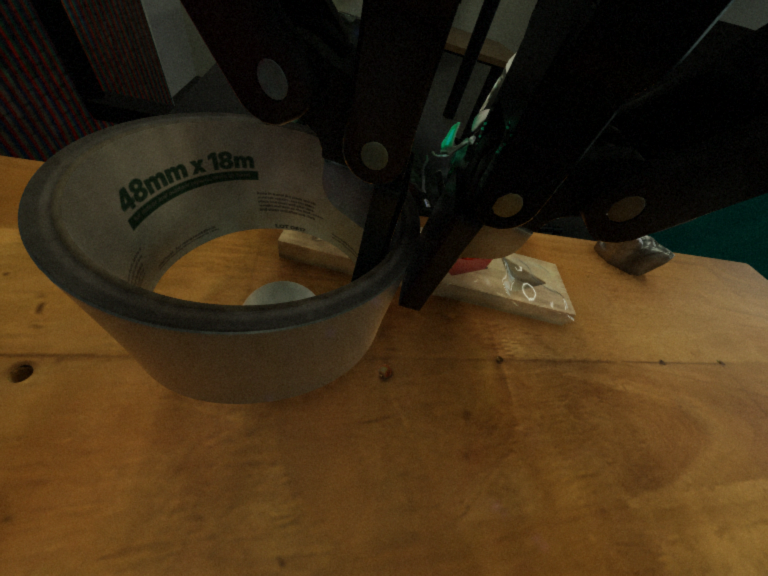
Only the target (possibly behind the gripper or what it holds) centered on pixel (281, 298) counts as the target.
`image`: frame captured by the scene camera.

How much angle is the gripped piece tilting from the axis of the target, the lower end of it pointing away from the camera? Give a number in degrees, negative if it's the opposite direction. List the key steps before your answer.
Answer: If it were straight, the gripped piece would be seen about 38° from end-on
It's seen about 37° from end-on
Its tail end leans 38 - 37 = 1° toward the camera, so its lower end points away from the camera
Final answer: 1
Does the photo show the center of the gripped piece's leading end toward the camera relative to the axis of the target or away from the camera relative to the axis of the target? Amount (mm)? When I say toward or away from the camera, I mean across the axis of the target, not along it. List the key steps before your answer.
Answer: Lower end at (271, 290), target at (281, 298)
Gap along the axis ≈ 9.5 mm
Pushed straight on, it lands at (272, 303)
Its miss has a component of 4.7 px toward the camera
Scale that way ≈ 1.87 px/mm
Offset = 4.7 / 1.87 = 2.5 mm
Final answer: 2.5 mm toward
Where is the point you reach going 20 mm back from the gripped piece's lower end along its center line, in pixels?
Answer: (267, 256)
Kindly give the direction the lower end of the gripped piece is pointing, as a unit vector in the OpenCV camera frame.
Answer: [-0.24, 0.61, 0.75]
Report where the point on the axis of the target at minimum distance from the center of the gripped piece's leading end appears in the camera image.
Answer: (281, 284)
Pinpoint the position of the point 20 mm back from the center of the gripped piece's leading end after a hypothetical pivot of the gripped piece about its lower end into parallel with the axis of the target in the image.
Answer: (267, 256)
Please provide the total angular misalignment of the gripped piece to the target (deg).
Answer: 0
